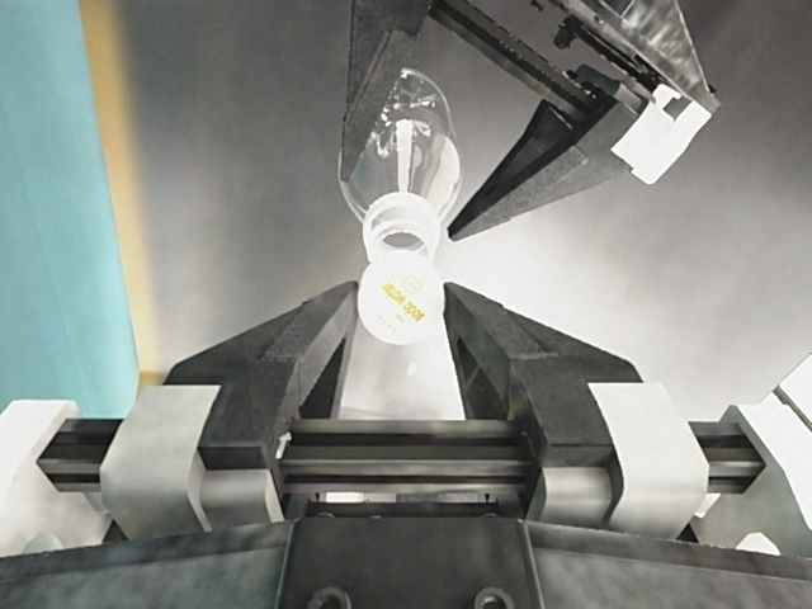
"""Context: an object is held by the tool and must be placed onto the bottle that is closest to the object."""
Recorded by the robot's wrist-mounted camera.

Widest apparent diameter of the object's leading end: 82 px
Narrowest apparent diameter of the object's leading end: 79 px
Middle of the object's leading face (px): [400, 290]
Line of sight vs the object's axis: 13.9°
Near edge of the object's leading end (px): [400, 249]
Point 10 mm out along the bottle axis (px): [401, 271]
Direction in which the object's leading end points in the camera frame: [-0.02, -0.27, 0.96]
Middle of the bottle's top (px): [401, 256]

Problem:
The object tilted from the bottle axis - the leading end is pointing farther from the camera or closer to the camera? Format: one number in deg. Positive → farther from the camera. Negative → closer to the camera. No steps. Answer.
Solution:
22.0

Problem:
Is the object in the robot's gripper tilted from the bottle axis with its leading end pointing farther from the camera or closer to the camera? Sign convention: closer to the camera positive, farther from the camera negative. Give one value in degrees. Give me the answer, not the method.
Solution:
-22.0

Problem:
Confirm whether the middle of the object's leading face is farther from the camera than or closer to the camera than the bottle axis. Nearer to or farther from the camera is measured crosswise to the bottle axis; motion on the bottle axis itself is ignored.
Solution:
Farther

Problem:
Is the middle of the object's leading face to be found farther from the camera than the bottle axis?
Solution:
Yes
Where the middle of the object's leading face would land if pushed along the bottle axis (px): [400, 274]
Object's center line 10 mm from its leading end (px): [400, 297]
